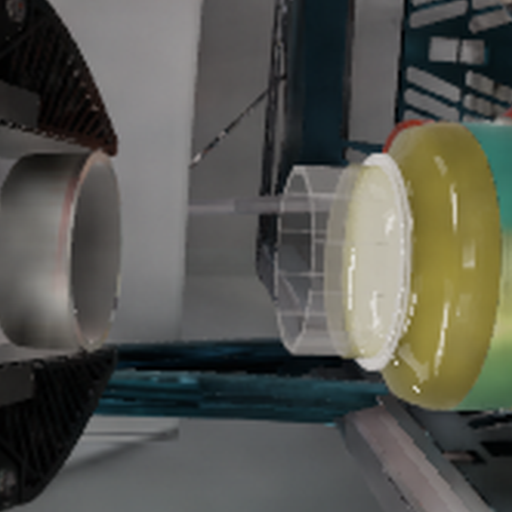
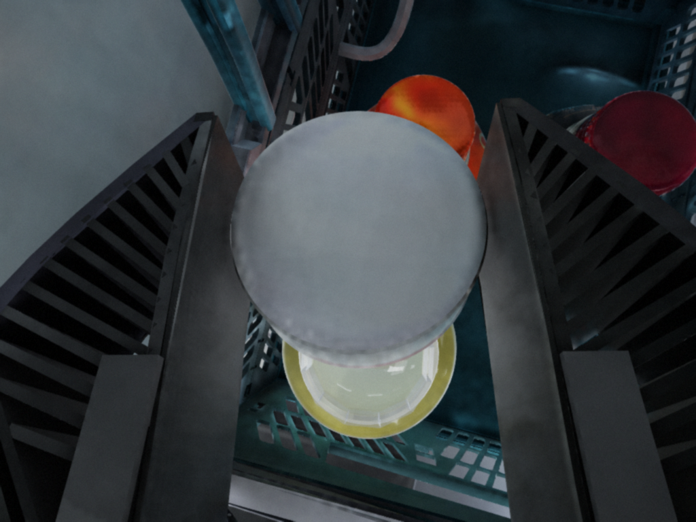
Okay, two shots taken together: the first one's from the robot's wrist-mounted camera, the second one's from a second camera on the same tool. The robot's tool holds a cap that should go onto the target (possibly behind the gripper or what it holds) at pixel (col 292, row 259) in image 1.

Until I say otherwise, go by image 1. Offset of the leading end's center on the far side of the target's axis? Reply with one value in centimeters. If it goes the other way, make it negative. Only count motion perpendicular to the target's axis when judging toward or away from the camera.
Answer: +2.29
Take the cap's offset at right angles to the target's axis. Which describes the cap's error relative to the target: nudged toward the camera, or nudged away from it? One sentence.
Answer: It's nudged away from the camera.
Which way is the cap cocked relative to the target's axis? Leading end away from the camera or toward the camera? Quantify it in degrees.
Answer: toward, 16 deg
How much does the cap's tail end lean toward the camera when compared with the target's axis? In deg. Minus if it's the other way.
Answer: -16
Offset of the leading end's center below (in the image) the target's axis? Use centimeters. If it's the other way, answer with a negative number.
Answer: -0.04
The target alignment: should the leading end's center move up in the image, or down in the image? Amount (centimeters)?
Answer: down, 0.04 cm
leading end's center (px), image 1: [98, 252]
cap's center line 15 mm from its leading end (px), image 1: [26, 250]
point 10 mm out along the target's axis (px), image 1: [236, 257]
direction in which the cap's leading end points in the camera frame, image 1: [1.00, 0.04, 0.04]
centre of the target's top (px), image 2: [366, 359]
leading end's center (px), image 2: [361, 256]
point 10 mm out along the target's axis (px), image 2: [364, 365]
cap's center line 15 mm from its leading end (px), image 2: [357, 220]
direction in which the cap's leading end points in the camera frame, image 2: [0.06, 0.35, 0.94]
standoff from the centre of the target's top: 3.44 cm
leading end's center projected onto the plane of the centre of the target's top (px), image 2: [366, 268]
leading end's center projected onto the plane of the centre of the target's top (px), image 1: [269, 256]
